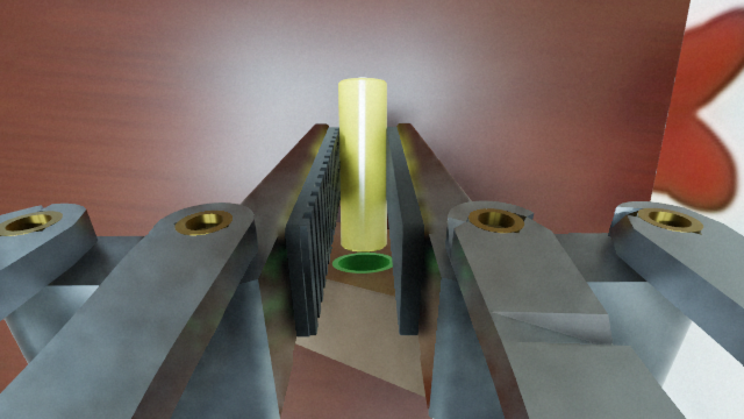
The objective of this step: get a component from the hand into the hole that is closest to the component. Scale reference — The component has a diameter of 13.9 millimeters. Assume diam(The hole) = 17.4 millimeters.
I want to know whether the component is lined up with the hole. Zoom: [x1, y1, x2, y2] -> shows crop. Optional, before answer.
[220, 80, 520, 380]
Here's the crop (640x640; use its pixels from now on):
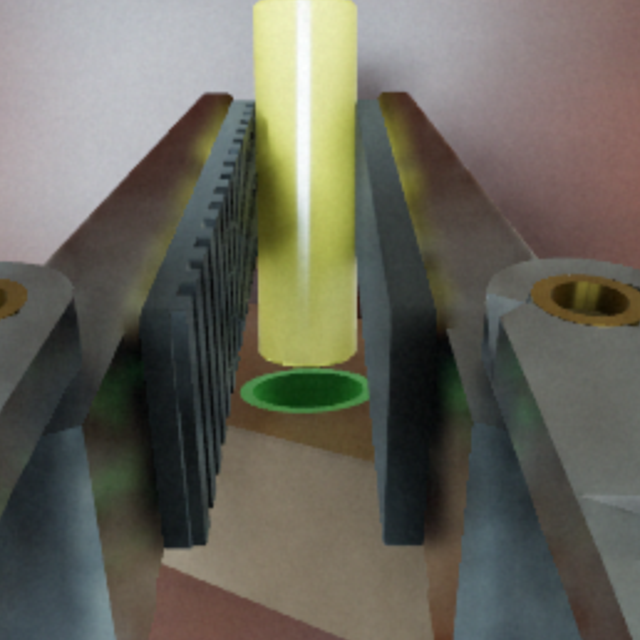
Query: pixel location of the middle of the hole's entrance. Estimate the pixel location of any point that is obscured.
[308, 388]
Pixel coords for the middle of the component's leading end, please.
[307, 363]
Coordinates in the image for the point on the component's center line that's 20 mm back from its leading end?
[306, 225]
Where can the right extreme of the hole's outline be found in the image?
[363, 387]
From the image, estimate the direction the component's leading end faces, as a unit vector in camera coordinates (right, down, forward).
[0.00, 0.98, 0.17]
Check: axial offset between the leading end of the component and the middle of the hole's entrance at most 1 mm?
no
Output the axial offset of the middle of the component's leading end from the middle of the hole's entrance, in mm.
6.9 mm
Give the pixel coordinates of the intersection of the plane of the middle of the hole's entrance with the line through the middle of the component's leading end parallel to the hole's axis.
[309, 409]
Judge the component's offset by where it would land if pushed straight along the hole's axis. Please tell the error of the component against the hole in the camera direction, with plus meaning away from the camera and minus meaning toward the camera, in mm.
-9.3 mm
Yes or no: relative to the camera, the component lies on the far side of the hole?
No
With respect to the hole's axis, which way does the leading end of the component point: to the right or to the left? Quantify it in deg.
left, 1°
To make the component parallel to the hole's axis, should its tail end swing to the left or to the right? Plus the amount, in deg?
left, 1°
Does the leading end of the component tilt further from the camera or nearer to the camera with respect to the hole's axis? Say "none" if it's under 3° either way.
none
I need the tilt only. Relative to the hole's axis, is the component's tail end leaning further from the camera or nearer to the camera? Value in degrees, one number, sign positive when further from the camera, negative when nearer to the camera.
0
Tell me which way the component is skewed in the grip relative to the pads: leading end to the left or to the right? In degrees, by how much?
0°
